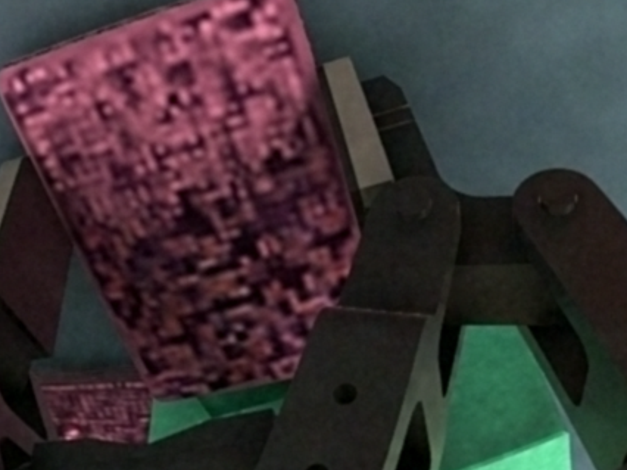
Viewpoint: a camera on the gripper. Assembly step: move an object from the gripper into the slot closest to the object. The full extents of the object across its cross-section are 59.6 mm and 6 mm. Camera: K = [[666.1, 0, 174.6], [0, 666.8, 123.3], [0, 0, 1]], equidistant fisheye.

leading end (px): (272, 374)
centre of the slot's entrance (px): (309, 376)
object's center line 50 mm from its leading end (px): (204, 202)
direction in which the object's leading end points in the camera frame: [0.35, 0.88, 0.32]
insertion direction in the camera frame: [0.44, 0.81, 0.38]
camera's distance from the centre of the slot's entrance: 17.0 cm
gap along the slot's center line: 7.2 mm
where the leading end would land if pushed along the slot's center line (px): (282, 391)
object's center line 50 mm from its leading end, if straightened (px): (181, 221)
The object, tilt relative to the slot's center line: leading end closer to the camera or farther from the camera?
closer
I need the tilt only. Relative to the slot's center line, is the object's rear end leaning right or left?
right
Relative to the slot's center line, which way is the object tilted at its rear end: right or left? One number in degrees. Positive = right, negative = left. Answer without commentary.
+6.7
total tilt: 7.5°
